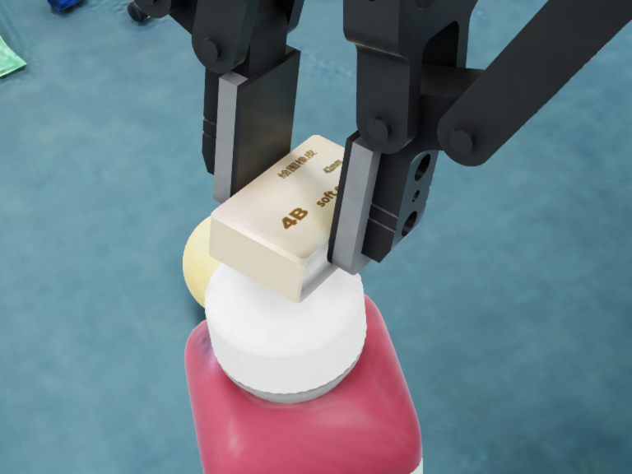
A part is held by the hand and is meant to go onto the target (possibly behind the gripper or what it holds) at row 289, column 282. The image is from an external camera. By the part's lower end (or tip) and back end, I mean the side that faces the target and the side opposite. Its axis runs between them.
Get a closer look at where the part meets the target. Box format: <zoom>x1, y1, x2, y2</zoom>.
<zoom>120, 80, 460, 420</zoom>
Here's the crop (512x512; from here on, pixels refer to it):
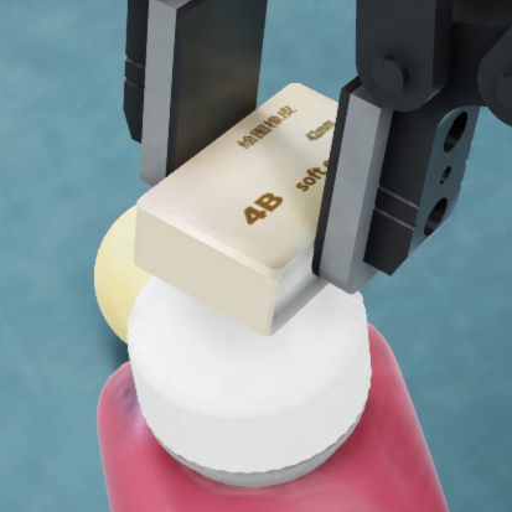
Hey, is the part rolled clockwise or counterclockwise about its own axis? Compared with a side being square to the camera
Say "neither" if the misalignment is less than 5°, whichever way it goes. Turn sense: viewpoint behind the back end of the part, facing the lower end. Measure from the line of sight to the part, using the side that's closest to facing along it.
clockwise
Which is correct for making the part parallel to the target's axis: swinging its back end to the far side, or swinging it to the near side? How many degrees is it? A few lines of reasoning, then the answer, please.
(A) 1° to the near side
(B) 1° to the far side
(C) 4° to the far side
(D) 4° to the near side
Lower end at [277, 231]
10 mm back along its center line: [284, 184]
If it were straight, that would be at [272, 187]
The difference has a component of 3.2 px to the far side
At about 4.41 px/mm, that's 3.2 / 4.41 = 0.7 mm
Its back end leans asin(0.7 / 10) = 4° that way, so its lower end points to the near side
=> D
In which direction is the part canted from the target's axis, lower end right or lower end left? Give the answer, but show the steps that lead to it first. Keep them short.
Lower end at [277, 231]
10 mm back along its center line: [284, 184]
If it were straight, that would be at [272, 187]
The difference has a component of 12.5 px right
At about 6.3 px/mm, that's 12.5 / 6.3 = 2.0 mm
Its back end leans asin(2.0 / 10) = 12° that way, so its lower end points left
=> left
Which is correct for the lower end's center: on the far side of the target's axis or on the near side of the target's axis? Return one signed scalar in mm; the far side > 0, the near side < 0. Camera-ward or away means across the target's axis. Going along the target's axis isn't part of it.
7.5
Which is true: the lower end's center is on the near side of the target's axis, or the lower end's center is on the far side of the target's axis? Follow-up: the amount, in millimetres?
far side, 7.5 mm
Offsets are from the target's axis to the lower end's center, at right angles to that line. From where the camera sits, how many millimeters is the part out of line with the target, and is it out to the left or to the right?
7.1 mm, to the right
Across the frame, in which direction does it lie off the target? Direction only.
right
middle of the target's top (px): [245, 315]
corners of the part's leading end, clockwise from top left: [128, 261], [285, 137], [415, 203], [267, 341]
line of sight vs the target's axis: 41°
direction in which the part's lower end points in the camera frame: [-0.11, 0.75, 0.65]
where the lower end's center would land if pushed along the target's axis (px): [282, 276]
